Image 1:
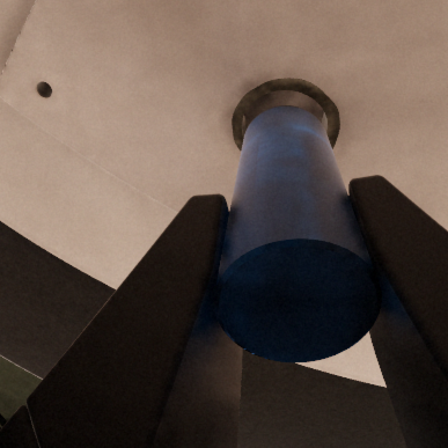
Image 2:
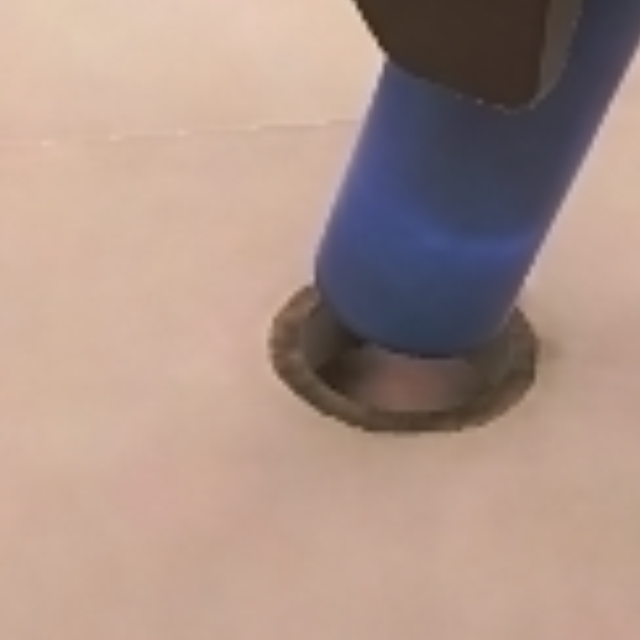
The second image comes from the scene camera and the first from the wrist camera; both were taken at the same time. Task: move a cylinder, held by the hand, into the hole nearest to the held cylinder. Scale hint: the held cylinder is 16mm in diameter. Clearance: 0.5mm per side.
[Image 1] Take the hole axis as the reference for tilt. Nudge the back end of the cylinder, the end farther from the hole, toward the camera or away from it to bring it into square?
Away from it
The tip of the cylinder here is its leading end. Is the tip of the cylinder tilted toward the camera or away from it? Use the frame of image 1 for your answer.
away
